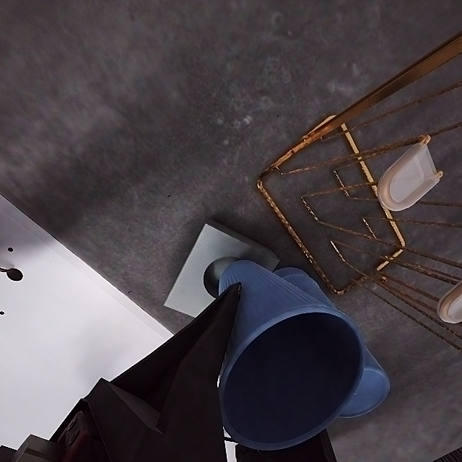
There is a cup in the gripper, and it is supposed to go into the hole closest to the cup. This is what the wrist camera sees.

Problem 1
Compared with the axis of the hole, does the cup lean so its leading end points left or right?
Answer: Left

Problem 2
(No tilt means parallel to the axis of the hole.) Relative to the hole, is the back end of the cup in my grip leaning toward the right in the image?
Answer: Yes

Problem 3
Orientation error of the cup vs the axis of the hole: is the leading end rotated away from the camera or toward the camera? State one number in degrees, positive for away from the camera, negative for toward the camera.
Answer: 4

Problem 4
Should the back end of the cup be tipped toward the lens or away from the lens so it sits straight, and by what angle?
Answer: Away from the lens, 4°

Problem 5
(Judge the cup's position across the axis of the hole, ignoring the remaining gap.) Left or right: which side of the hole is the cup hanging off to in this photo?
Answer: right

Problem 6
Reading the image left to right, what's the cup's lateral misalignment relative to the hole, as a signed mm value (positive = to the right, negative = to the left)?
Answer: +16.2 mm
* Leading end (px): [242, 281]
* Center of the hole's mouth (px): [228, 279]
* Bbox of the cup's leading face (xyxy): [219, 259, 263, 303]
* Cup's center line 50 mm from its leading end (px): [257, 309]
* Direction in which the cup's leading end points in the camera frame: [-0.20, -0.15, 0.97]
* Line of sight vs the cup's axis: 32°
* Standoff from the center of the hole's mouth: 7.9 mm
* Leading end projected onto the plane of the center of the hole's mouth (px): [241, 278]
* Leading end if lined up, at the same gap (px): [228, 283]
